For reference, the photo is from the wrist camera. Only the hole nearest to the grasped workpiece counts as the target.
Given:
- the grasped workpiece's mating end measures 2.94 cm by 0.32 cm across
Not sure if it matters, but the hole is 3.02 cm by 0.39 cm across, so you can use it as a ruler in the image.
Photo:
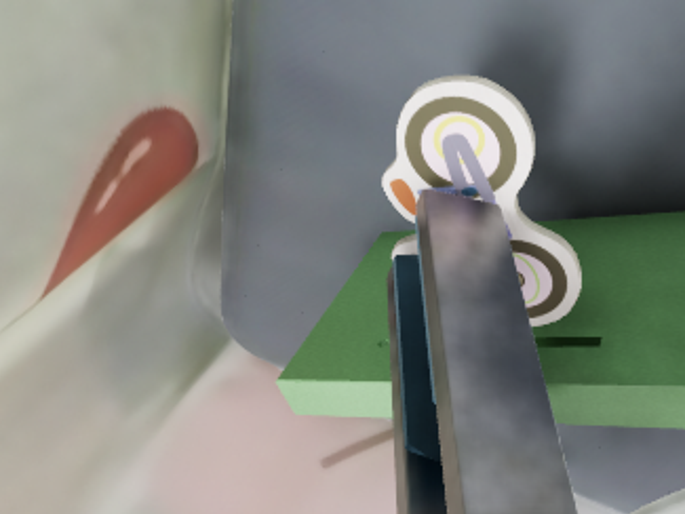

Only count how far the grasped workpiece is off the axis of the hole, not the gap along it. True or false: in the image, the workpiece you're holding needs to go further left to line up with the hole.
False

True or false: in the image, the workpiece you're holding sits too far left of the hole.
True

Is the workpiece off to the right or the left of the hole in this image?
The left

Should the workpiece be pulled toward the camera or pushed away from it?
pushed

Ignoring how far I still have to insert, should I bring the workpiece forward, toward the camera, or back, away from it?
I should bring it back.

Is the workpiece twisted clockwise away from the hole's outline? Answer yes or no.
No

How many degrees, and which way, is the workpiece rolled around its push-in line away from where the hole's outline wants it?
5.8° counterclockwise.

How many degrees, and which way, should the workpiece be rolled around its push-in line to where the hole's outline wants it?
5.8° clockwise.
